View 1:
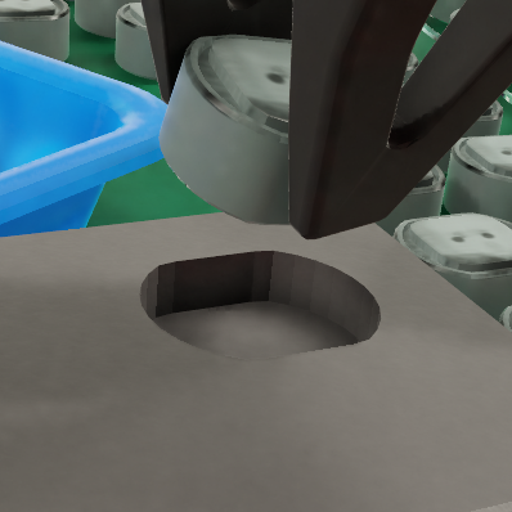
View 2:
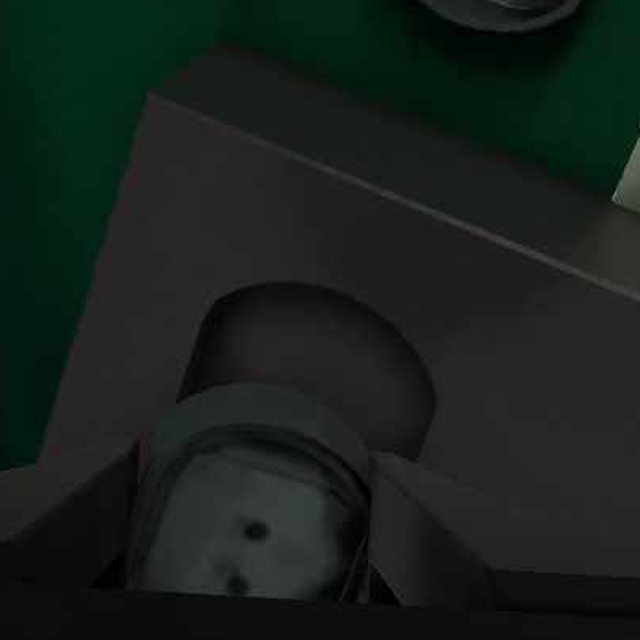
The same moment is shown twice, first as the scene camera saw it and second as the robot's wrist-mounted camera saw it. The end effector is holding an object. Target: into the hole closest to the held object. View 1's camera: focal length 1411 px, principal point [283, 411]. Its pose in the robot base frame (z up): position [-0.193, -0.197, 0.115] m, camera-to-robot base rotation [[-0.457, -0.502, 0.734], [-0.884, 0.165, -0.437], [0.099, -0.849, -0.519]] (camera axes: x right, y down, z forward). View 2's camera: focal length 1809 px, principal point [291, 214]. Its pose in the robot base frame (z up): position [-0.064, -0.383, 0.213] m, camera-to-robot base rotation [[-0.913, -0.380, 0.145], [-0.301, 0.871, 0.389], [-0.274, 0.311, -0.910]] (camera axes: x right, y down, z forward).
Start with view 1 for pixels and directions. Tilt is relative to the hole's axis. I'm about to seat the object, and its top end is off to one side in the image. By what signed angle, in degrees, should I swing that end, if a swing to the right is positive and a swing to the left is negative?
-14°

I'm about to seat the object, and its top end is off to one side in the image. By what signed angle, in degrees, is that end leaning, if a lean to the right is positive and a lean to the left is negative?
14°

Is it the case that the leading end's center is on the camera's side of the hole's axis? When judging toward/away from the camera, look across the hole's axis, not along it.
Yes

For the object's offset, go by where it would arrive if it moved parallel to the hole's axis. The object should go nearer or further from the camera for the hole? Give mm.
Further, 1.3 mm.

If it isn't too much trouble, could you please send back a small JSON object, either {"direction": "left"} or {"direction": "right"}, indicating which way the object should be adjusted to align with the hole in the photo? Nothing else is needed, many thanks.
{"direction": "right"}

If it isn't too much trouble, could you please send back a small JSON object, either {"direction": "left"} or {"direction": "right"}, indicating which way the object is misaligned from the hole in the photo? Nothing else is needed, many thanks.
{"direction": "left"}
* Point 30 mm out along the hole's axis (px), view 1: [282, 87]
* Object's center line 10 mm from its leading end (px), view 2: [248, 542]

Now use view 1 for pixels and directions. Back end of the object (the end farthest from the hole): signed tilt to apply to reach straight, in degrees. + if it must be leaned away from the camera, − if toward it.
8°
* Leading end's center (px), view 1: [261, 173]
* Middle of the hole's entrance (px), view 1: [260, 301]
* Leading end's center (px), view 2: [251, 502]
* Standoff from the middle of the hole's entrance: 18.8 mm
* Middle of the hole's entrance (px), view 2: [300, 413]
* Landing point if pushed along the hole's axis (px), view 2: [298, 428]
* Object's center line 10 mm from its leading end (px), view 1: [287, 107]
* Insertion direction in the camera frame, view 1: [-0.10, 0.85, 0.52]
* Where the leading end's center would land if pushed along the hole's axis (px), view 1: [249, 304]

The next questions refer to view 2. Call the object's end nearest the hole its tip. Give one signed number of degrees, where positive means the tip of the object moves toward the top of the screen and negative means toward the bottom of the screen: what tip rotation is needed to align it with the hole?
4

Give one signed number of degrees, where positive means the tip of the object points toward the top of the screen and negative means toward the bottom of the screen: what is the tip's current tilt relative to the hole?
-4
